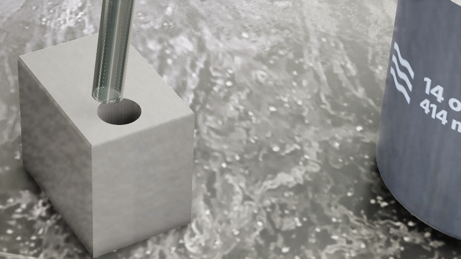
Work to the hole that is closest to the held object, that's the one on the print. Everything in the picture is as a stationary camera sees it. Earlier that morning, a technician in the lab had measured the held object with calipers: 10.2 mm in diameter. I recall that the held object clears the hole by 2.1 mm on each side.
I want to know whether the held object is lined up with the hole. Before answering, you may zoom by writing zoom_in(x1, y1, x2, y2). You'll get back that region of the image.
zoom_in(0, 0, 190, 190)
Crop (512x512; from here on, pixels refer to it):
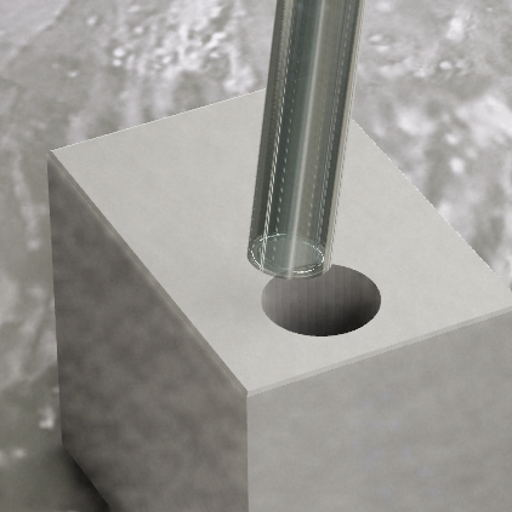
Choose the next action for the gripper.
Swing the held object's rear end 6.4 degrees left and 5.3 degrees toward the camera, pivoting on its bottom. Move the held object 3.8 mm right. Then guide it straight in.
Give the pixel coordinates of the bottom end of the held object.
(289, 256)
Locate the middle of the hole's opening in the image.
(321, 299)
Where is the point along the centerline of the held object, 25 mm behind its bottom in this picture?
(312, 73)
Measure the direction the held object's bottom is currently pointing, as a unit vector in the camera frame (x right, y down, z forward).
[-0.15, 0.83, 0.53]
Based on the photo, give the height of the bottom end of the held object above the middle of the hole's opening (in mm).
6.4 mm
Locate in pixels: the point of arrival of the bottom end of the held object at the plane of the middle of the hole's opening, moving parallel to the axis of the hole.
(289, 299)
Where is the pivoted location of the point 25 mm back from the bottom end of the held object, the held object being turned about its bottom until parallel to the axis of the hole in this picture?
(288, 82)
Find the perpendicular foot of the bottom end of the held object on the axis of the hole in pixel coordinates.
(321, 256)
